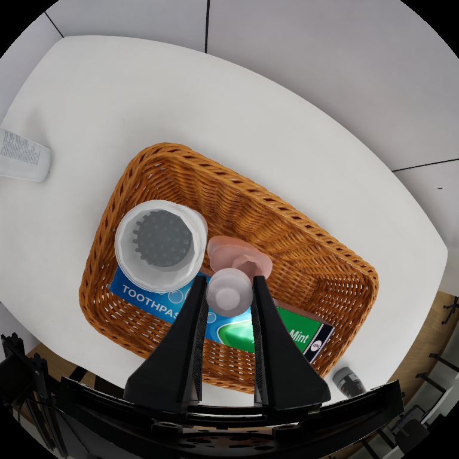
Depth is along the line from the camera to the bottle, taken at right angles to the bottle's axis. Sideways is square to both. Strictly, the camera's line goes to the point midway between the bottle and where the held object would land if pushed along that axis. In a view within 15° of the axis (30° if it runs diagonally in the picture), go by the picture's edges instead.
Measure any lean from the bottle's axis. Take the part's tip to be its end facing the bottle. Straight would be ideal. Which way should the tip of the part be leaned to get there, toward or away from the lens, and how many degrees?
Toward the lens, 4°

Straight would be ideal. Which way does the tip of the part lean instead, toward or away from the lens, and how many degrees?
Away from the lens, 4°

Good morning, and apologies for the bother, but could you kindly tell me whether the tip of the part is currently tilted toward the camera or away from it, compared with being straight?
Away

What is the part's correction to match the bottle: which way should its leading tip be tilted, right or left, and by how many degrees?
Left, 7 degrees

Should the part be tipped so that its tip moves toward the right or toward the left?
Its tip should move toward the left.

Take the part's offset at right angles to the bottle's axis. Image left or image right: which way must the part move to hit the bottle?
Image right

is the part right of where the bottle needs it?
no
